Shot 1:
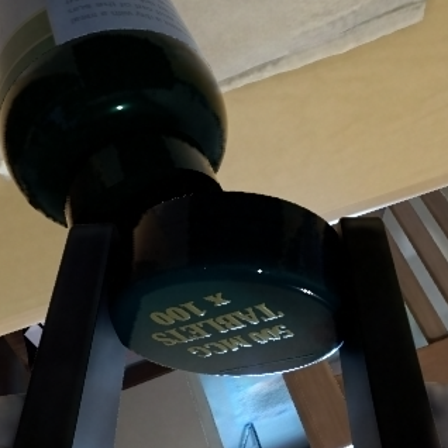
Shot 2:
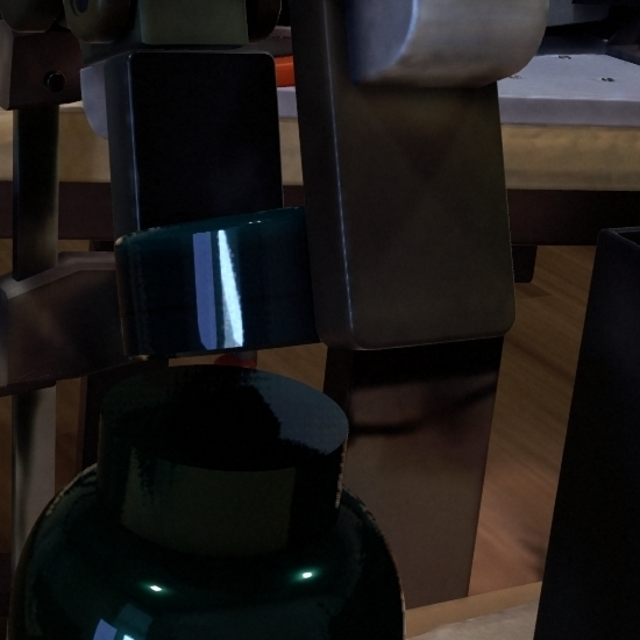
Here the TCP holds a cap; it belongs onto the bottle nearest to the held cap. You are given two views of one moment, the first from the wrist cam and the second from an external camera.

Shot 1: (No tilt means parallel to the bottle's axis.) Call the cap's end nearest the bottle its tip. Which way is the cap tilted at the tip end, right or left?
Right

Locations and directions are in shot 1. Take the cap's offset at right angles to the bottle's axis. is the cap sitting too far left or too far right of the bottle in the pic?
too far right

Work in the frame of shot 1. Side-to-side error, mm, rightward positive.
11.3 mm
